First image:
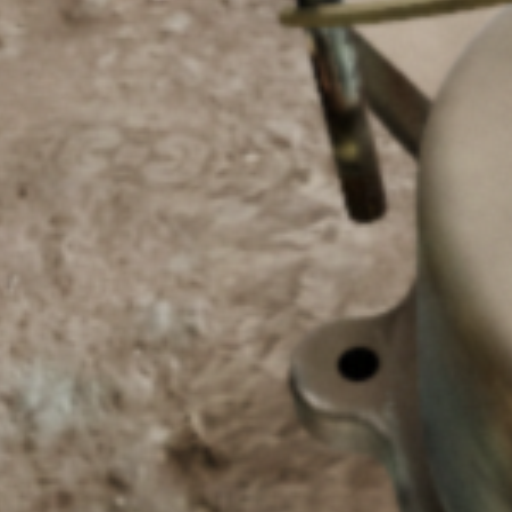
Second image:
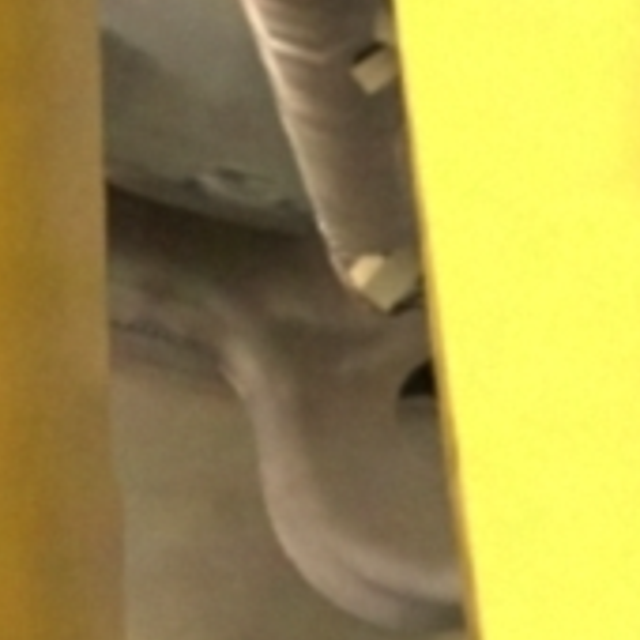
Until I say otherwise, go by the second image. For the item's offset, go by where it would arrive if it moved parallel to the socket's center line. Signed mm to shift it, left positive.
-6.7 mm

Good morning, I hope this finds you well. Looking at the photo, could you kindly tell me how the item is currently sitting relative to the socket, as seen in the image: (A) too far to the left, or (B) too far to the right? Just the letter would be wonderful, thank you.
A

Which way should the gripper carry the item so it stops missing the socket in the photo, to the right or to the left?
It should carry it to the right.

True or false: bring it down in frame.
True

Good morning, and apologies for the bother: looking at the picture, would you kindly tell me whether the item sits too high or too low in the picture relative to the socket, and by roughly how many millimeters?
Too high, by 2.1 mm

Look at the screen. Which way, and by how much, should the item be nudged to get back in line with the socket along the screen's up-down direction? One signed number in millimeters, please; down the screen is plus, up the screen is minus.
+2.1 mm

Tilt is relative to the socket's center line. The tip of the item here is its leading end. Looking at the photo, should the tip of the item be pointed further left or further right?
It should be pointed further left.

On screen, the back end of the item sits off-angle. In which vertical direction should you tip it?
Up

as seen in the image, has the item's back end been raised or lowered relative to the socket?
it's been lowered.
